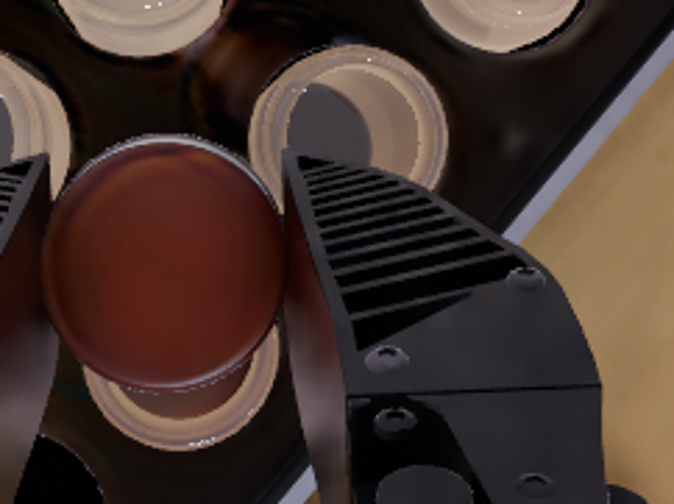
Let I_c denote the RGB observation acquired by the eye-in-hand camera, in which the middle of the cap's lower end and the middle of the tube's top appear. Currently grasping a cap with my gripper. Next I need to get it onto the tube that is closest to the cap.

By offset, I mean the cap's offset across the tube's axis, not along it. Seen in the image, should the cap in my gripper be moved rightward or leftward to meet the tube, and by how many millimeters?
Rightward, 2.0 mm

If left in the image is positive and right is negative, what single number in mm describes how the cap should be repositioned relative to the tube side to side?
-2.0 mm

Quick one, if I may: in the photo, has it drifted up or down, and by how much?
Up, 14.1 mm

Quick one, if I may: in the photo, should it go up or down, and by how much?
Down, 14.1 mm

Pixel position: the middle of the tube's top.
(181, 353)

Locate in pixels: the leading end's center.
(167, 254)

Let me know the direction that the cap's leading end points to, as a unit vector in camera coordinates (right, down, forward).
[-0.06, 0.06, 1.00]

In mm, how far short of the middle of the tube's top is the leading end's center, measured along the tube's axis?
Unclear from nearly end-on: probably 0 to 20 mm. A side view would help.

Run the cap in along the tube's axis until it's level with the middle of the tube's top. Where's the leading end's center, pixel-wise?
(167, 249)
